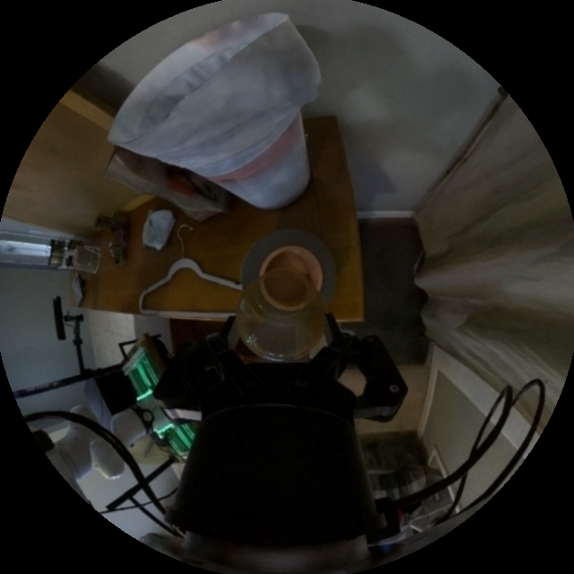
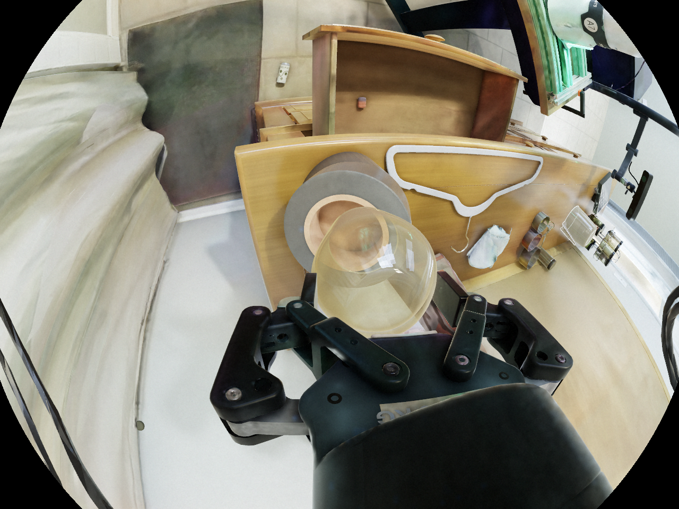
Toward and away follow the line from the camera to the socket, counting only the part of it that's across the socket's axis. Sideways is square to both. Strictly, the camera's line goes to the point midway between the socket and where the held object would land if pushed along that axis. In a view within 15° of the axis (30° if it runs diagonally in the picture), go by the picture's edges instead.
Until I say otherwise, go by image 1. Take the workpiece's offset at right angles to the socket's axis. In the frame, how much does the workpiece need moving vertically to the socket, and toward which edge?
25.4 mm, toward the top edge
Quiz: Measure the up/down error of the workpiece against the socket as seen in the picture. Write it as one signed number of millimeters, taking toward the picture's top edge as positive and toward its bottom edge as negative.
-25.4 mm
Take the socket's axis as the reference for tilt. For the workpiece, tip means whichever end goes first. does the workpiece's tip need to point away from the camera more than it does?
no
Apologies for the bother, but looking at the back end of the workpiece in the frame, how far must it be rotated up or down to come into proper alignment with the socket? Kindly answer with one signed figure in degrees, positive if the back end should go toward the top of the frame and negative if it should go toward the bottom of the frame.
+15°
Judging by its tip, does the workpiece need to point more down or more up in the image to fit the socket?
down
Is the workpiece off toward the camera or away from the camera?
toward the camera
